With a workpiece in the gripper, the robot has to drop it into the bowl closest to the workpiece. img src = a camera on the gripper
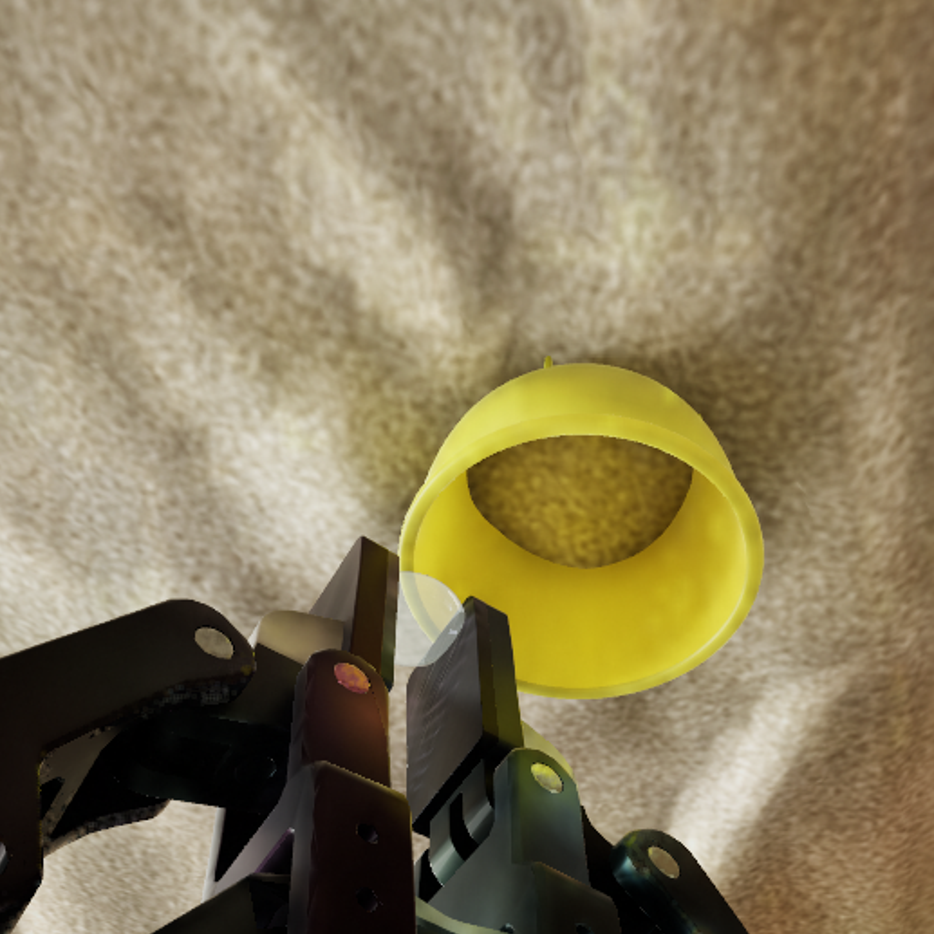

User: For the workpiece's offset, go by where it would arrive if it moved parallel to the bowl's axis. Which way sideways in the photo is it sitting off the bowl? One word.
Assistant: left
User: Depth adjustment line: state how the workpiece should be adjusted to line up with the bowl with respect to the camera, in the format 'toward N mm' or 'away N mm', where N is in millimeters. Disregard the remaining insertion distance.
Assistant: toward 5.4 mm
